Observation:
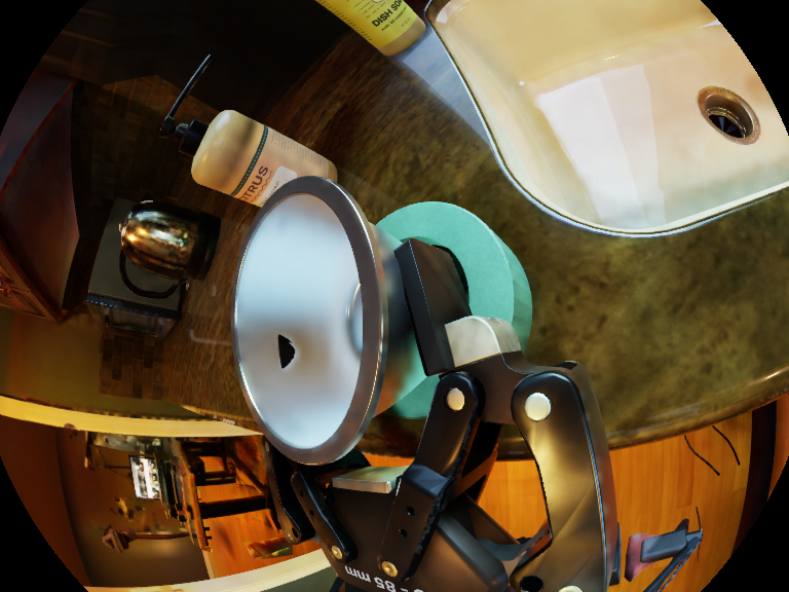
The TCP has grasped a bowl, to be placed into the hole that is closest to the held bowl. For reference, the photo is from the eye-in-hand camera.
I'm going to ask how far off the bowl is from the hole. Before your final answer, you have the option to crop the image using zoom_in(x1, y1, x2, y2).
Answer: zoom_in(270, 130, 600, 460)
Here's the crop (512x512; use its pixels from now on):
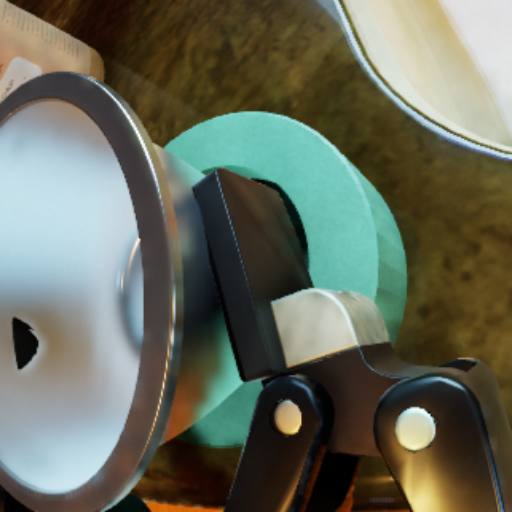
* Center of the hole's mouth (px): [206, 271]
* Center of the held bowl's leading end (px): [192, 293]
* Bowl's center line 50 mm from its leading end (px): [39, 295]
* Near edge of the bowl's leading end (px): [280, 315]
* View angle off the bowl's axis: 40°
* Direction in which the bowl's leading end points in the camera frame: [0.64, 0.05, 0.77]
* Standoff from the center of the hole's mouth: 6 mm
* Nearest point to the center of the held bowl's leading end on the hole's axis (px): [194, 268]
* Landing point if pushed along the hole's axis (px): [204, 296]
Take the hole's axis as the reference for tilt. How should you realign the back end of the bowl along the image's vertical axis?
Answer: Tilt it up
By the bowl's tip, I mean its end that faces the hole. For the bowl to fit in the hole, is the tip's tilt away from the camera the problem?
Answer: Yes
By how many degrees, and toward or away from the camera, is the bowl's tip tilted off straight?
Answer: 2 degrees, away from the camera.
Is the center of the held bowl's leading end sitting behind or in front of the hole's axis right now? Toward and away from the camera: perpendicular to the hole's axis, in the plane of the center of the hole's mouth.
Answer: In front
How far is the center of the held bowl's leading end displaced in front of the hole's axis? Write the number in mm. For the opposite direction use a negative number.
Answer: 1
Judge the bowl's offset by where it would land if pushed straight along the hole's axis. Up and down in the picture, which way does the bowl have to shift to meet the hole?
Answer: Up
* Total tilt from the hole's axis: 8°
